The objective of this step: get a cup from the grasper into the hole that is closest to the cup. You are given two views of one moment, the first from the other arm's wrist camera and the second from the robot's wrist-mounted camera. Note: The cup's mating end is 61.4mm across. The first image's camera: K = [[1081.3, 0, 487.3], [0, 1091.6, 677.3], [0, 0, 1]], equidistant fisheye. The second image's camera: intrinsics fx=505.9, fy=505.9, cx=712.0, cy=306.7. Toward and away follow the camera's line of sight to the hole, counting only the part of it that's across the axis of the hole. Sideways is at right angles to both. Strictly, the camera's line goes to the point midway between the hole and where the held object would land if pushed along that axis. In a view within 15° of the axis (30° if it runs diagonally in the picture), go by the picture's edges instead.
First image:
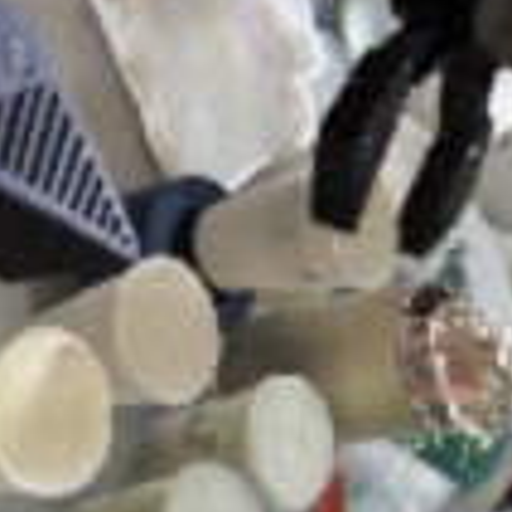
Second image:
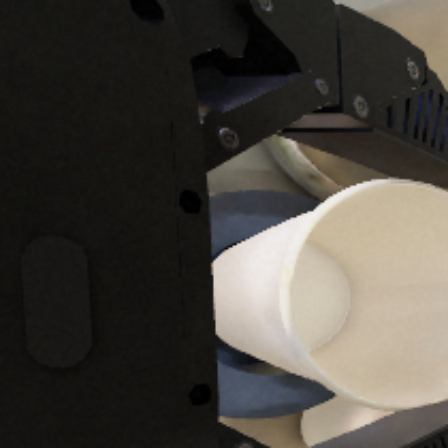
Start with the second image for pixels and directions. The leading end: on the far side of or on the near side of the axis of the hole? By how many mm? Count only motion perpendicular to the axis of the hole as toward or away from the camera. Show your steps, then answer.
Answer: The second image: leading end at (279, 297), hole at (282, 305)
The first image: leading end at (220, 247), hole at (205, 256)
Let g be the gap along the axis, d the offset away from the second image's camera, and s the offset downward in the second image
s ≈ -3.5 mm
In the second image it looks -1.5 mm out along the axis: 0.39 g + 0.92 d + 0.01 s = -1.5
In the first image it looks 9.8 mm out along the axis: 0.77 g - 0.3 d - 0.57 s = 9.8
Solving: g = 8.2 mm, d = -5.1 mm
So: 5.1 mm to the near side

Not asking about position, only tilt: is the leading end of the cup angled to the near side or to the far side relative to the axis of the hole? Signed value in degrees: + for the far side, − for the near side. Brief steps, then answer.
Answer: If it were straight, the cup would be seen about 22° from end-on
It's seen about 22° from end-on
Its tail end leans 22 - 22 = 0°
So: 0

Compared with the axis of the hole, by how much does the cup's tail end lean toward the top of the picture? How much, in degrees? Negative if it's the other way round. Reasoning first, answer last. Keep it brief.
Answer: Leading end at (279, 297)
50 mm back along its center line: (342, 296)
If it were straight, that would be at (342, 305)
The difference has a component of 8.7 px toward the top of the picture
At about 2.56 px/mm, that's 8.7 / 2.56 = 3.4 mm
Its tail end leans asin(3.4 / 50) = 4° that way, so its leading end points toward the bottom of the picture
So: 4

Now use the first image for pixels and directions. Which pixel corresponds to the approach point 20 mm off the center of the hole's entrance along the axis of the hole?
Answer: (231, 249)

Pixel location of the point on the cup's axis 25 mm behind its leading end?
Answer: (254, 240)

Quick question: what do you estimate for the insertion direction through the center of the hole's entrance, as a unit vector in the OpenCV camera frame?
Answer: [-0.89, -0.04, 0.45]

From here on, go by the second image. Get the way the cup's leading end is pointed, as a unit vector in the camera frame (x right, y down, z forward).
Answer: [-0.89, 0.00, 0.46]

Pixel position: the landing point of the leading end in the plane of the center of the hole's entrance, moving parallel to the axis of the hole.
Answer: (270, 296)

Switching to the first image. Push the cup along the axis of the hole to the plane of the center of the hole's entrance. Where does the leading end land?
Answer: (210, 250)

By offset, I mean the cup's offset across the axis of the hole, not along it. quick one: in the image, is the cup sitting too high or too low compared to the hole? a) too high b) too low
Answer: a
